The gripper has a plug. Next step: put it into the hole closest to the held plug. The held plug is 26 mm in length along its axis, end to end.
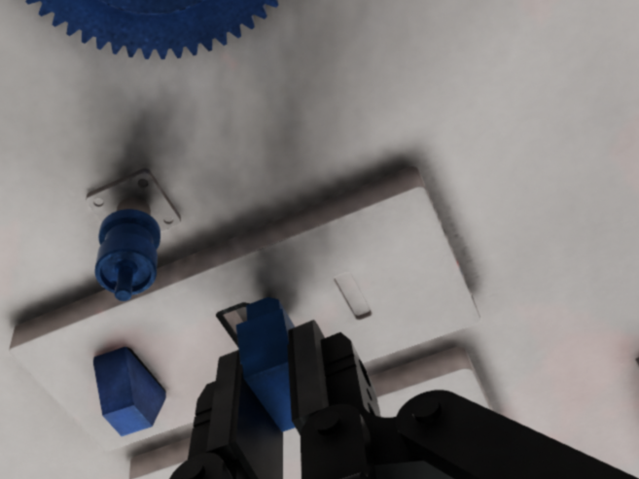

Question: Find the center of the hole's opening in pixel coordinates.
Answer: (254, 331)

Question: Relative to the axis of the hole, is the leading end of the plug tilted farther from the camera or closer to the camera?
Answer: Farther

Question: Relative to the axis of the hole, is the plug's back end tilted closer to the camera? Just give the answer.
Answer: Yes

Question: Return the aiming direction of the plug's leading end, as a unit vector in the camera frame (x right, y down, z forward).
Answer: [-0.06, -0.59, 0.81]

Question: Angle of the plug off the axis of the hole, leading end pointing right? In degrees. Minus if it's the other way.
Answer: -2

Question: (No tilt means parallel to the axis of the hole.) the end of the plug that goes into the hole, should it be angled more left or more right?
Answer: right

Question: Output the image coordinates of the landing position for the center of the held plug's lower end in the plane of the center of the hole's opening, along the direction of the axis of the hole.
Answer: (273, 308)

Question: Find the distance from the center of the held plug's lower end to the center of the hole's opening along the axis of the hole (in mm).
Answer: 5.0

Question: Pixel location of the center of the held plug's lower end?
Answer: (274, 321)

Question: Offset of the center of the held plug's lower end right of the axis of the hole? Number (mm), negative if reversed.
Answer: 5.4

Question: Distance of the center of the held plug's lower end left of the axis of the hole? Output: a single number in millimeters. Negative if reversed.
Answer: -5.4

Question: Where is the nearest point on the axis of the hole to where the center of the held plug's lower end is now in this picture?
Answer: (254, 345)

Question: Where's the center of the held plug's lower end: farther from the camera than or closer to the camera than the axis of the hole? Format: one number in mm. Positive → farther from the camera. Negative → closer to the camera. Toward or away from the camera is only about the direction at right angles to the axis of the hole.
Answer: -7.8

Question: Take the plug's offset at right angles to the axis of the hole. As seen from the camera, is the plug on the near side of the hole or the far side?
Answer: near
